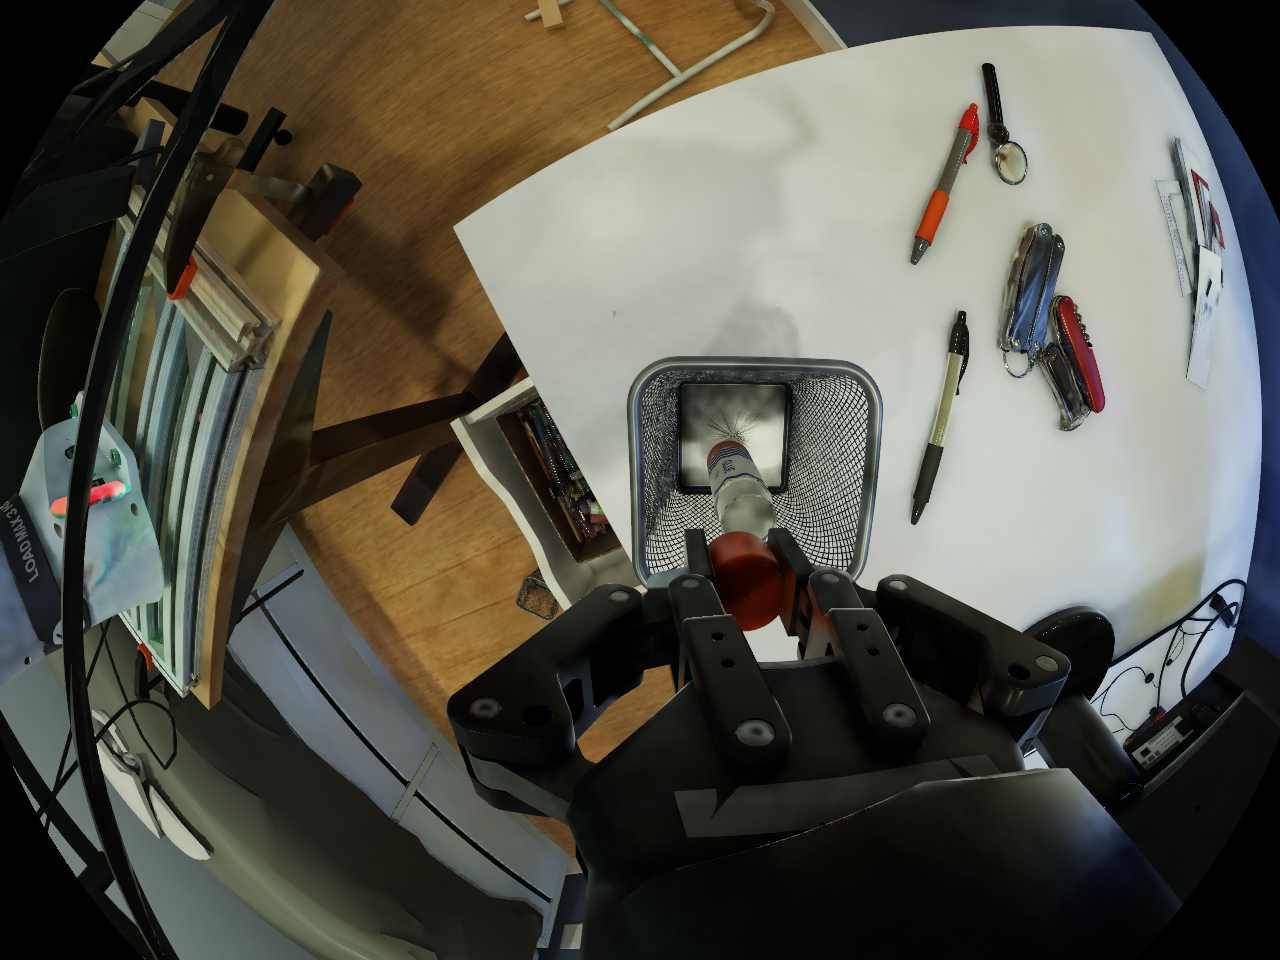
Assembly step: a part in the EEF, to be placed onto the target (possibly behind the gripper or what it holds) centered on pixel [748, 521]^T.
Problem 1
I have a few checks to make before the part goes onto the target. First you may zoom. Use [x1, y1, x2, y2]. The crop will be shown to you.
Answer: [600, 460, 800, 660]
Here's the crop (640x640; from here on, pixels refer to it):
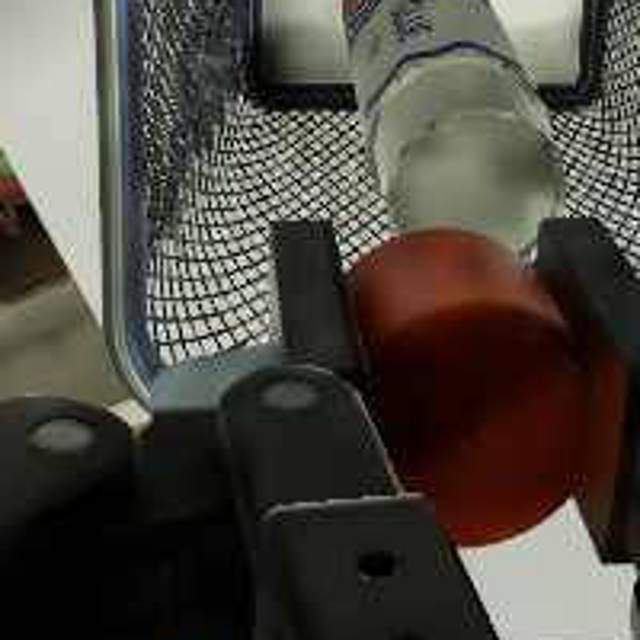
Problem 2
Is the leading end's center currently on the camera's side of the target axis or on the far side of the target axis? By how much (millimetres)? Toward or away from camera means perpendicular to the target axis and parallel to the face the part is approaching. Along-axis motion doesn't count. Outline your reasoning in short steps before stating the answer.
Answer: Leading end at (434, 342), target at (476, 196)
Gap along the axis ≈ 28.9 mm
Pushed straight on, it lands at (414, 241)
Its miss has a component of 27.9 px away from the camera
Scale that way ≈ 7.17 px/mm
Offset = 27.9 / 7.17 = 3.9 mm
=> Far side, 3.9 mm
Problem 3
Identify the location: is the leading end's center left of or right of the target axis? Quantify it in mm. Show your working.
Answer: Leading end at (434, 342), target at (476, 196)
Gap along the axis ≈ 28.9 mm
Pushed straight on, it lands at (414, 241)
Its miss has a component of 71.2 px left
Scale that way ≈ 7.78 px/mm
Offset = 71.2 / 7.78 = 9.2 mm
=> Left, 9.2 mm
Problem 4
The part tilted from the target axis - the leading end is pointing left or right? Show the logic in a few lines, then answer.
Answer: Leading end at (434, 342)
20 mm back along its center line: (466, 416)
If it were straight, that would be at (451, 432)
The difference has a component of 18.2 px right
At about 10.05 px/mm, that's 18.2 / 10.05 = 1.8 mm
Its back end leans asin(1.8 / 20) = 5° that way, so its leading end points left
=> Left
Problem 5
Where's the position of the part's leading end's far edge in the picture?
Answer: (462, 446)
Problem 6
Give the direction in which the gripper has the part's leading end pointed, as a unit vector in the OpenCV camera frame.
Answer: [0.03, -0.20, 0.98]
